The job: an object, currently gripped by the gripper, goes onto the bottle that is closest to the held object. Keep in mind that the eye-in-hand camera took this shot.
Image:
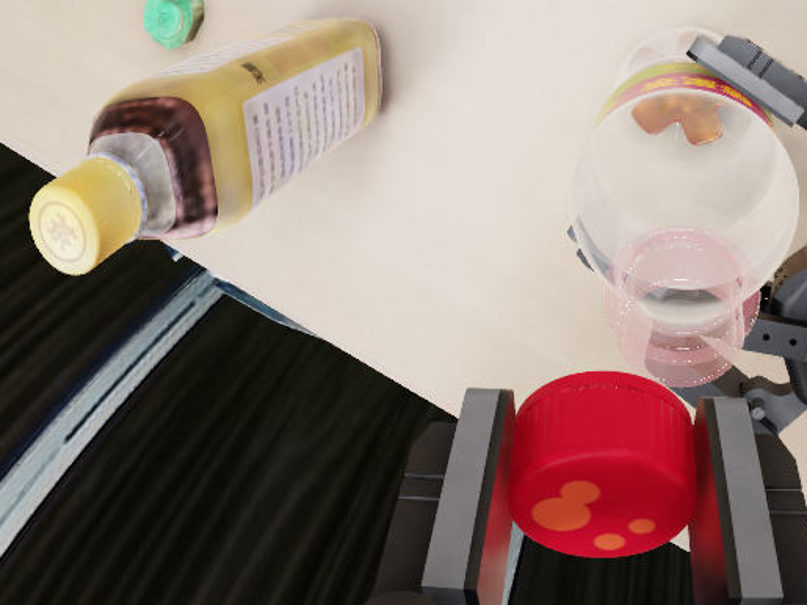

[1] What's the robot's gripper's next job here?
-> Tilt the object's tail end 5° to the left and 10° toward the viewer, pivoting on its leading end. Shift the object 12.2 mm to the right and 2.9 mm toward the viewer. Then guide it straight on.

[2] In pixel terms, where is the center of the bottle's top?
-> (680, 336)

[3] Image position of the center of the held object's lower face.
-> (603, 433)

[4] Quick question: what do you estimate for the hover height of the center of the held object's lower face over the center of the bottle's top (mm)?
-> 27.6

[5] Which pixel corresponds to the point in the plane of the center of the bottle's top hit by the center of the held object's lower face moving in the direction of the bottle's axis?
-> (615, 344)
